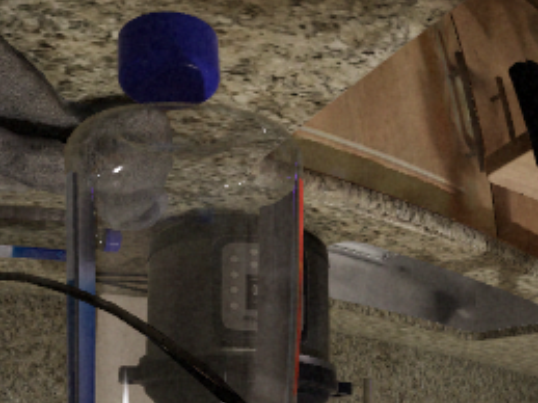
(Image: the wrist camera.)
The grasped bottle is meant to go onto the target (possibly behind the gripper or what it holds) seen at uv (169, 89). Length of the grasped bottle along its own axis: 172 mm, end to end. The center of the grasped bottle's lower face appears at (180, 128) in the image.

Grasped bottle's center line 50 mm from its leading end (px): (181, 301)
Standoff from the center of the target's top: 19 mm
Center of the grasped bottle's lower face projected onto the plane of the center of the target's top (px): (179, 76)
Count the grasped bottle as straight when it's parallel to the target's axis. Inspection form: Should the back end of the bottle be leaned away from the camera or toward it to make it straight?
The back end should be leaned 14° toward the camera.
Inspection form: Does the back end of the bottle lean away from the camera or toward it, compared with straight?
The back end leans 14° away from the camera.
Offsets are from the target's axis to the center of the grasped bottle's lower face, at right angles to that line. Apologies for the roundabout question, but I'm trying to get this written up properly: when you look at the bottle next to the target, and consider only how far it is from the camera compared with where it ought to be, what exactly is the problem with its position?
It's too close to the camera
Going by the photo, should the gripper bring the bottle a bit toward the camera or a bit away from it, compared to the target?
A bit away from the camera, 7 mm.
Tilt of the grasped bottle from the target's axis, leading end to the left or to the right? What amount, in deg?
0°
